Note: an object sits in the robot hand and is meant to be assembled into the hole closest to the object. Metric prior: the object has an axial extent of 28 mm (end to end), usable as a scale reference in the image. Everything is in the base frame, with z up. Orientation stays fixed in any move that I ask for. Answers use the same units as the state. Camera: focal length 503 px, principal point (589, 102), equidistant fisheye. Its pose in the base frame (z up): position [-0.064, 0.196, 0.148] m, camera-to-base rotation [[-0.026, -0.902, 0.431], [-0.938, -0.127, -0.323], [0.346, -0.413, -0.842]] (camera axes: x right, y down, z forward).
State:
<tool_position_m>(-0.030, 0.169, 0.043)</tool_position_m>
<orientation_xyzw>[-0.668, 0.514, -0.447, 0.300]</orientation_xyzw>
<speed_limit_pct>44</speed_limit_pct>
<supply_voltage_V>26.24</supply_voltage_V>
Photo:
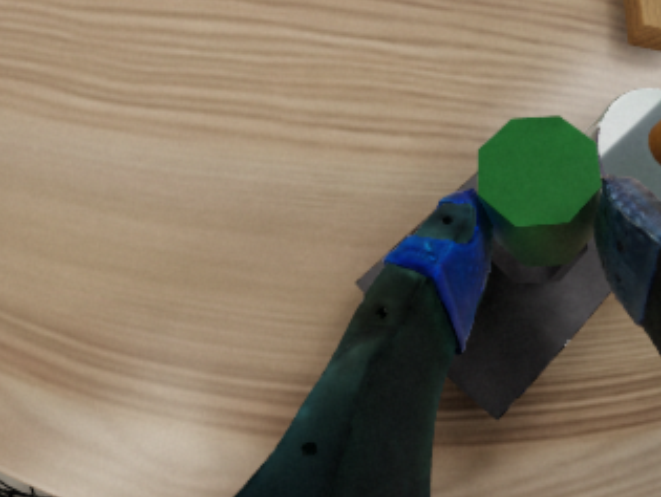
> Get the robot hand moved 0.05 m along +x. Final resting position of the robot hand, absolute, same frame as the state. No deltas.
(0.020, 0.169, 0.043)

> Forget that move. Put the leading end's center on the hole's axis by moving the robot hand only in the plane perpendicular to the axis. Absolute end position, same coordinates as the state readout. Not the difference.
(-0.030, 0.169, 0.043)
